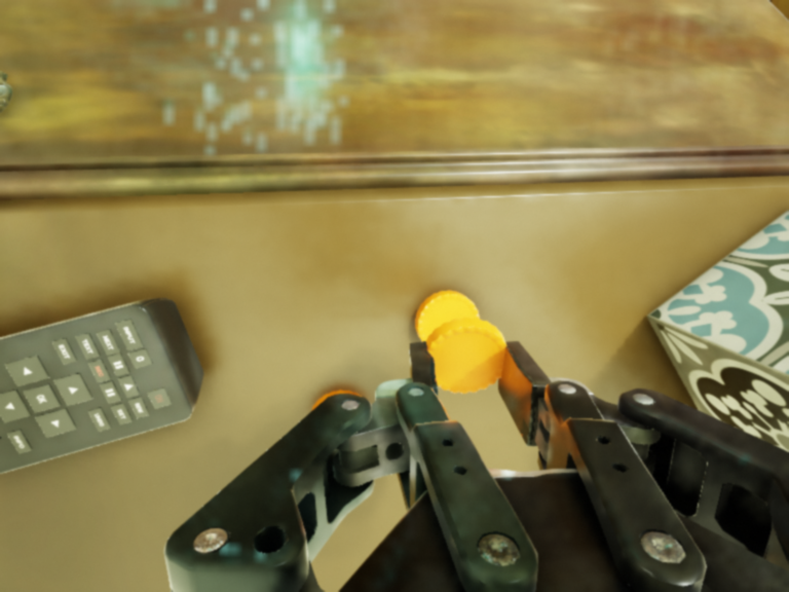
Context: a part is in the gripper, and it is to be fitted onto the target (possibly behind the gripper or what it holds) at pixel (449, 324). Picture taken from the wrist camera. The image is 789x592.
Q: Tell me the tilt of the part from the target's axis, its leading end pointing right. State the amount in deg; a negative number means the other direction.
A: 8.7
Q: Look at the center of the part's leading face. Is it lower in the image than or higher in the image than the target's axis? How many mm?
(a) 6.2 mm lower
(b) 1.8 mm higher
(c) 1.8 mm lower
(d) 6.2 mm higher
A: d
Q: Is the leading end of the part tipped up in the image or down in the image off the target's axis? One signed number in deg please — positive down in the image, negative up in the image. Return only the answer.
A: -14.9
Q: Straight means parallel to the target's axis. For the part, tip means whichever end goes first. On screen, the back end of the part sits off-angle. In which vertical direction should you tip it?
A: Up
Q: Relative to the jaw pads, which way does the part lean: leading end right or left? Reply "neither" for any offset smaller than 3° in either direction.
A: neither
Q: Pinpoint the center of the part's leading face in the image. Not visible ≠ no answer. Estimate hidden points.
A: (463, 351)
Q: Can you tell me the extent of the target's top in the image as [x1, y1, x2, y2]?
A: [418, 293, 480, 354]
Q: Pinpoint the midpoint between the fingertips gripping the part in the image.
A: (463, 365)
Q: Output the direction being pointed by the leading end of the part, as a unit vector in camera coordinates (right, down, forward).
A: [-0.01, -0.51, 0.86]
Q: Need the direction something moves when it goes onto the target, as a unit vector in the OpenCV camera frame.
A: [-0.17, -0.27, 0.95]
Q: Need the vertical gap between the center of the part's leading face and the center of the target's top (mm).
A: 46.7
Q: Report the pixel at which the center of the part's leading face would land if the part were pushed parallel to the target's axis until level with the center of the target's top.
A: (433, 313)
